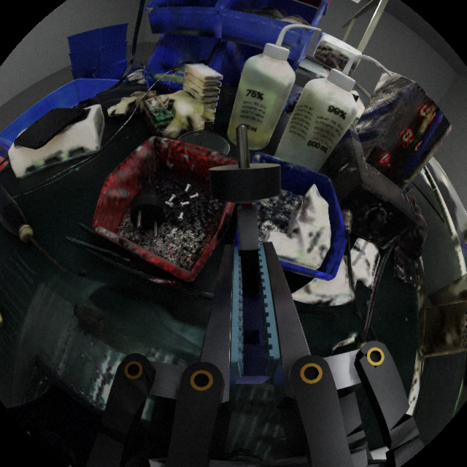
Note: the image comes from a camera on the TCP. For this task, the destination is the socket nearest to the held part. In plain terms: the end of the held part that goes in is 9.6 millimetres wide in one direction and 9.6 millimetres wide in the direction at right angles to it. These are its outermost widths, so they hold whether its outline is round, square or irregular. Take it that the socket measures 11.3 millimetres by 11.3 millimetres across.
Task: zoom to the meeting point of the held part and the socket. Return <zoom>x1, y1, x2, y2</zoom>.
<zoom>200, 230, 300, 330</zoom>
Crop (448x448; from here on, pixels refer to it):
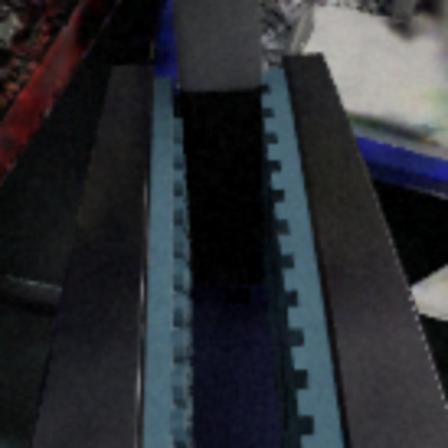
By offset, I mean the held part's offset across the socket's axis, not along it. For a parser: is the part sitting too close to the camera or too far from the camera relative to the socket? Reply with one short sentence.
It is too close to the camera.
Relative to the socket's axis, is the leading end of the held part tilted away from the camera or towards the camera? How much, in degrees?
towards, 13°
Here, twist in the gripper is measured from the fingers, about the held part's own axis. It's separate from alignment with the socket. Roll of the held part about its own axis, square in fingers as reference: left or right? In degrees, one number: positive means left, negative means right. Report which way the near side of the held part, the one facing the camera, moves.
2
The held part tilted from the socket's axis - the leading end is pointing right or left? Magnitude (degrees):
right, 12°
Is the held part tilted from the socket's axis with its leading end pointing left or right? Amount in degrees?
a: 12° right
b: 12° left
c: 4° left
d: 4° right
a
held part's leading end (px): [227, 266]
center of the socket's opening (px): [225, 267]
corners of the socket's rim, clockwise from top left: [184, 232], [265, 236], [269, 304], [183, 300]
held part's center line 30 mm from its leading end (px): [219, 59]
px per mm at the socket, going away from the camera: 6.0
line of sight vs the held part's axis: 50°
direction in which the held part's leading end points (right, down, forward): [0.08, 0.91, 0.40]
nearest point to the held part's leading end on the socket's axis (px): [229, 252]
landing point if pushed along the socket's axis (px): [224, 281]
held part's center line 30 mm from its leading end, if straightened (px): [266, 102]
